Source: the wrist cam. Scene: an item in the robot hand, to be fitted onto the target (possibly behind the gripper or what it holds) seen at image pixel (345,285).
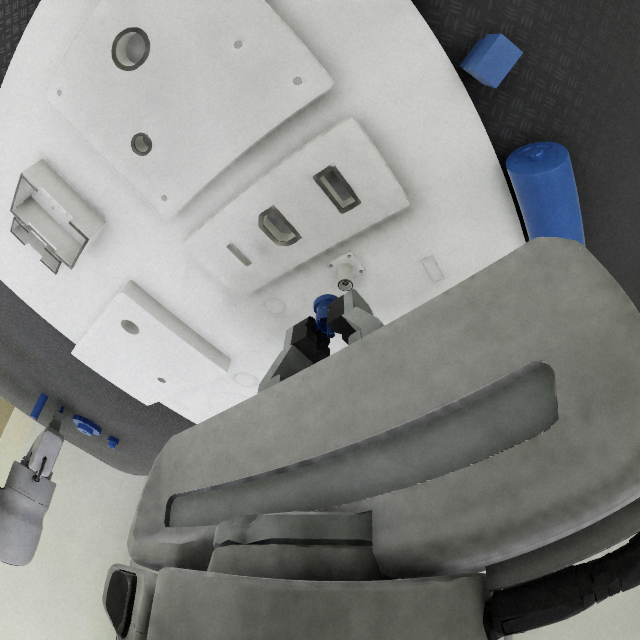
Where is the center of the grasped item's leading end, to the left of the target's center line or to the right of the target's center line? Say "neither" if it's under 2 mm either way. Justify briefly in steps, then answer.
Leading end at (327, 303), target at (345, 285)
Gap along the axis ≈ 10.7 mm
Pushed straight on, it lands at (328, 290)
Its miss has a component of 16.7 px to the left
Scale that way ≈ 1.86 px/mm
Offset = 16.7 / 1.86 = 9.0 mm
=> Left
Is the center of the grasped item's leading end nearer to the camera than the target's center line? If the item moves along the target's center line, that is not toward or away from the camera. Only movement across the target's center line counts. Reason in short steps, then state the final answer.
Leading end at (327, 303), target at (345, 285)
Gap along the axis ≈ 10.7 mm
Pushed straight on, it lands at (328, 290)
Its miss has a component of 5.8 px further from the camera
Scale that way ≈ 1.41 px/mm
Offset = 5.8 / 1.41 = 4.1 mm
=> No
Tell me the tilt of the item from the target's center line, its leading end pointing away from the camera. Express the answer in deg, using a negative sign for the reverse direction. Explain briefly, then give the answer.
Leading end at (327, 303)
20 mm back along its center line: (330, 332)
If it were straight, that would be at (324, 332)
The difference has a component of 0.3 px nearer to the camera
At about 1.39 px/mm, that's 0.3 / 1.39 = 0.2 mm
Its tail end leans asin(0.2 / 20) = 1° that way, so its leading end points further from the camera
=> 1
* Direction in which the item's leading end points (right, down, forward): [-0.07, -0.72, 0.69]
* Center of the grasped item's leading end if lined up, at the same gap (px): (344, 299)
